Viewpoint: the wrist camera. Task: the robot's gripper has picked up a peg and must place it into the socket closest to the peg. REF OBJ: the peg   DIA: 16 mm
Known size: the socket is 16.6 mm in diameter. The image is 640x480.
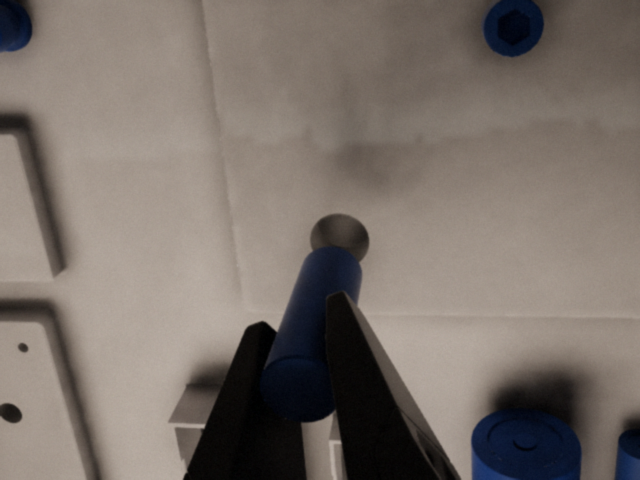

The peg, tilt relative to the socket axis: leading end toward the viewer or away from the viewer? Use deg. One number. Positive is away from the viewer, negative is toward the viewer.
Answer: 0
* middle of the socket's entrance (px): x=339, y=241
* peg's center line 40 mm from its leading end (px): x=307, y=363
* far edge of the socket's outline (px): x=332, y=266
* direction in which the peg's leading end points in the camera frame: [0.14, -0.41, 0.90]
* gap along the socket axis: 19.9 mm
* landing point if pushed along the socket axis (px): x=340, y=241
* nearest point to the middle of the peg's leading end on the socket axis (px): x=330, y=273
